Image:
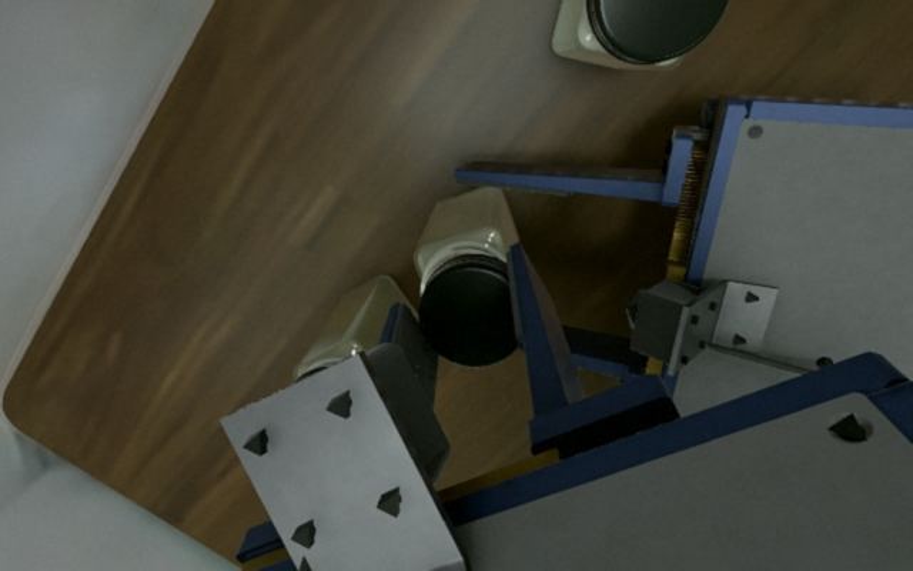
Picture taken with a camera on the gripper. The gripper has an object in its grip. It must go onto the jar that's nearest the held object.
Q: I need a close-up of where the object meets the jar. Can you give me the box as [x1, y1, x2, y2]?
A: [340, 200, 550, 410]
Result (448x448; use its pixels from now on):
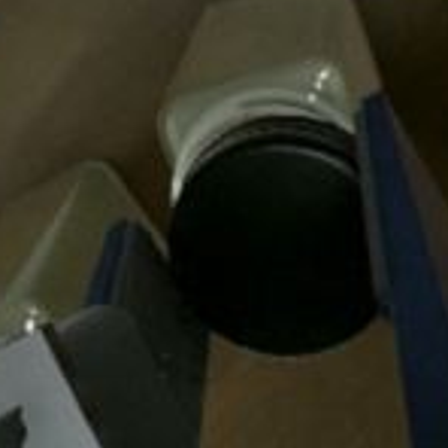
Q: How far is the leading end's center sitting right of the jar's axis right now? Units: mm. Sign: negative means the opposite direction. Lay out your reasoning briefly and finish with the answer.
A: Leading end at (289,226), jar at (269,212)
Gap along the axis ≈ 5.2 mm
Pushed straight on, it lands at (290,214)
Its miss has a component of 20.8 px right
Scale that way ≈ 5.45 px/mm
Offset = 20.8 / 5.45 = 3.8 mm
=> 3.8
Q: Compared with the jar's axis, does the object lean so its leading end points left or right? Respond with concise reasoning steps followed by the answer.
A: Leading end at (289,226)
10 mm back along its center line: (283,246)
If it were straight, that would be at (287,252)
The difference has a component of 4.1 px left
At about 5.87 px/mm, that's 4.1 / 5.87 = 0.7 mm
Its back end leans asin(0.7 / 10) = 4° that way, so its leading end points right
=> right
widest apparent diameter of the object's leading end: 231 px
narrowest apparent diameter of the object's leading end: 216 px
